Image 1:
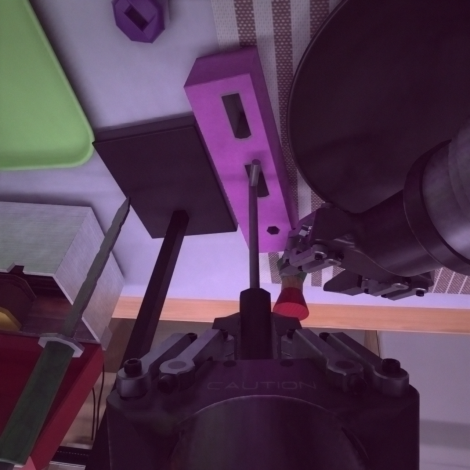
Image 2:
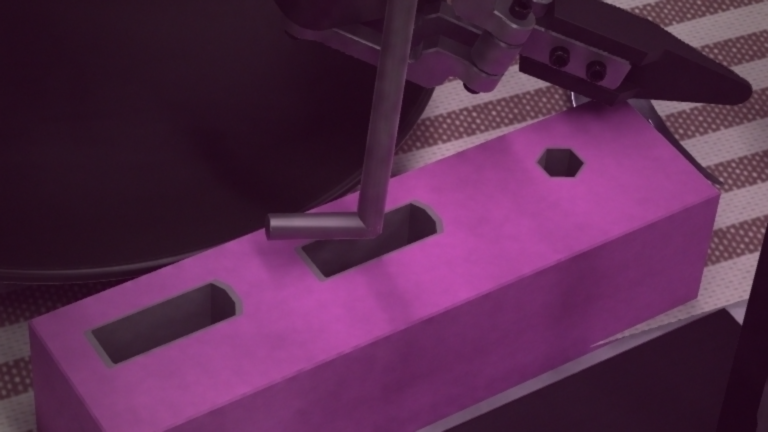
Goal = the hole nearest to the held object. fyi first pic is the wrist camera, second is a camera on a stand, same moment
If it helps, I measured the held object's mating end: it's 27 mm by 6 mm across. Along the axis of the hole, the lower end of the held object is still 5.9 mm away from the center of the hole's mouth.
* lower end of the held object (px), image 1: (254, 172)
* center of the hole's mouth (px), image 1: (257, 181)
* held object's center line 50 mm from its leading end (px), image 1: (255, 229)
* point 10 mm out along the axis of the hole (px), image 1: (256, 190)
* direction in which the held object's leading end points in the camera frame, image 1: [0.01, -0.82, 0.57]
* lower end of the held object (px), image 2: (323, 236)
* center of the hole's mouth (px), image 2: (372, 238)
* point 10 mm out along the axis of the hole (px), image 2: (374, 208)
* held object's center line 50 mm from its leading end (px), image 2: (348, 53)
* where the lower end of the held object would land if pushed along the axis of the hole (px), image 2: (322, 254)
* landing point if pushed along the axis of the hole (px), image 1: (255, 167)

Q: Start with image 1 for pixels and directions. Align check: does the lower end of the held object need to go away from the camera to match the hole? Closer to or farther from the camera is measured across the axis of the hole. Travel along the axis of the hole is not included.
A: yes

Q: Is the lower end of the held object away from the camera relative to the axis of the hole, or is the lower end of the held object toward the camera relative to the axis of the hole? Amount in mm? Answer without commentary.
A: toward, 13 mm

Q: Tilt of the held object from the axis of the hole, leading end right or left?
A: left

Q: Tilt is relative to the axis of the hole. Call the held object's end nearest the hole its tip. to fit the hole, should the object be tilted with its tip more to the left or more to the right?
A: right

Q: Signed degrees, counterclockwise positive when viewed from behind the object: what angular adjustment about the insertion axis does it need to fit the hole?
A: +21

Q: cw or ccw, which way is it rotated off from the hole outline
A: cw

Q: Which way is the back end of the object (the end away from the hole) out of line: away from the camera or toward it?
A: Away from the camera

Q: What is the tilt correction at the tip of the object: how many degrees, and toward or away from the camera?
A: 6° away from the camera

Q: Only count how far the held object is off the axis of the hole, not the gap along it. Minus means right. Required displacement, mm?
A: -3 mm

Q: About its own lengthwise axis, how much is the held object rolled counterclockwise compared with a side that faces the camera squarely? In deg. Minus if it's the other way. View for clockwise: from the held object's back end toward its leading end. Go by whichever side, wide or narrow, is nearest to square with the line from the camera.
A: -7

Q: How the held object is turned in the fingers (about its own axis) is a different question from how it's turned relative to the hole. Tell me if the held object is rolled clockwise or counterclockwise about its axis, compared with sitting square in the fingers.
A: clockwise

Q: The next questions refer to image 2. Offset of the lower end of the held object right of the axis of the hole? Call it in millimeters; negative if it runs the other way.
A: -12

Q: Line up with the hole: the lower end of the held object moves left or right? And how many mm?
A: right, 12 mm
